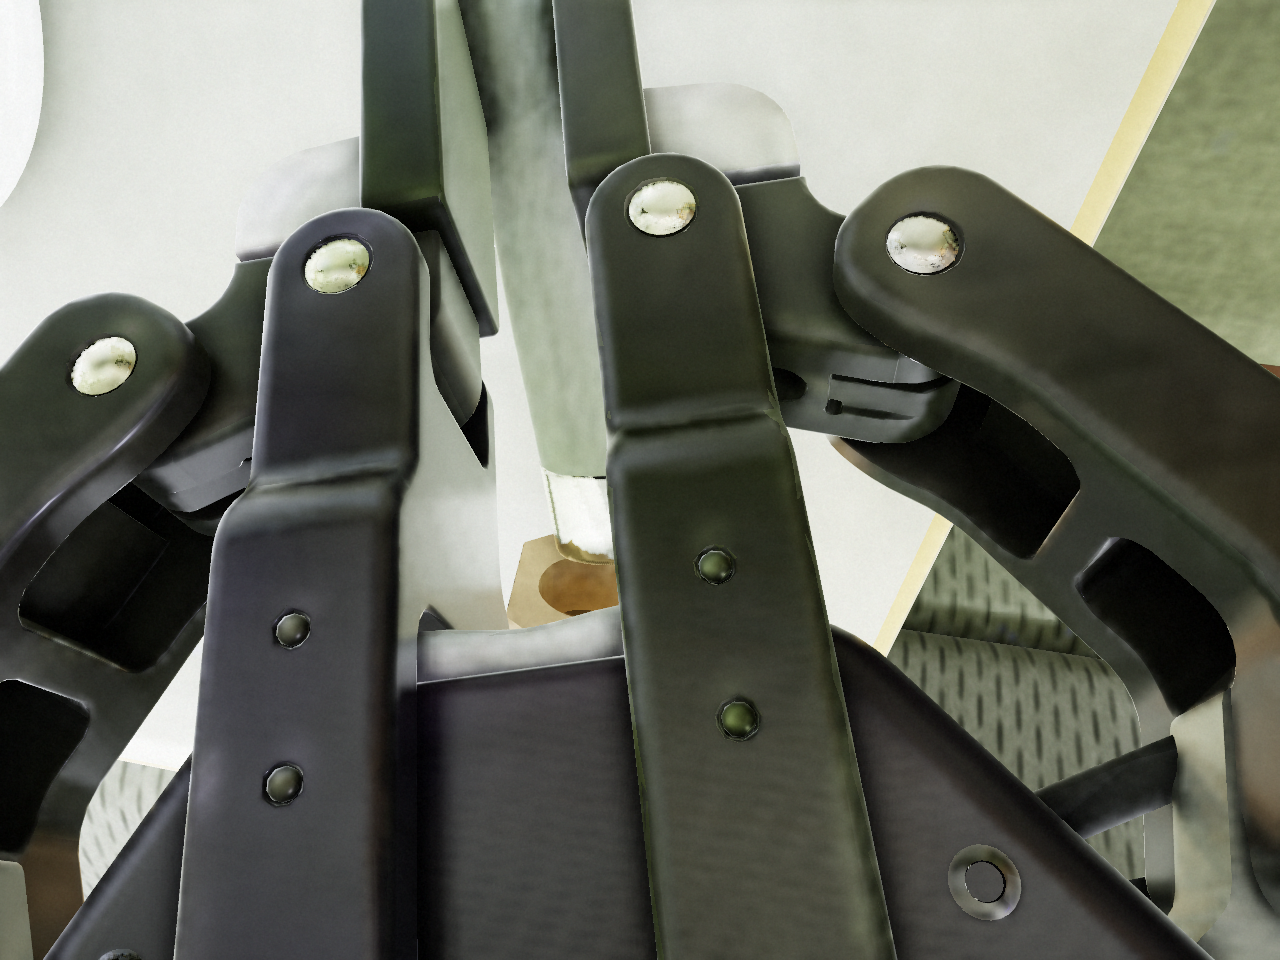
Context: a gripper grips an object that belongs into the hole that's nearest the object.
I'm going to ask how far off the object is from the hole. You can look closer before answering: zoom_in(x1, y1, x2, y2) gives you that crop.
zoom_in(330, 130, 880, 680)
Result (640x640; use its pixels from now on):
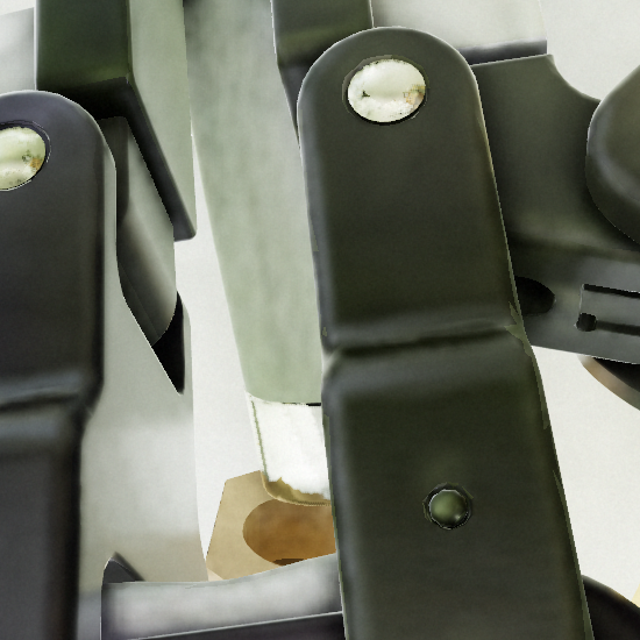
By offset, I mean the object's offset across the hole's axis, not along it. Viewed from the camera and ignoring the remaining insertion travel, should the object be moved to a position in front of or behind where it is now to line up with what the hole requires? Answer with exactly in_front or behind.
in_front
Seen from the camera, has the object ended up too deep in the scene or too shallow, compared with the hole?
Too deep
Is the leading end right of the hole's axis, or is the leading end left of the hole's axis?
Right
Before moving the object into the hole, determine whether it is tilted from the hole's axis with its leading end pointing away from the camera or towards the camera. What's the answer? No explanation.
Towards
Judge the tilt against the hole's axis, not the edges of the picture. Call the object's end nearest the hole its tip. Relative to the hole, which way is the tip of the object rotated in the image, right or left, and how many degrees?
Right, 10 degrees
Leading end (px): (325, 488)
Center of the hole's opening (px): (307, 533)
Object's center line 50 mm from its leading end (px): (260, 120)
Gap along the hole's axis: 4 mm
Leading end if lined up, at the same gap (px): (308, 513)
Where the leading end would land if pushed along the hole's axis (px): (324, 508)
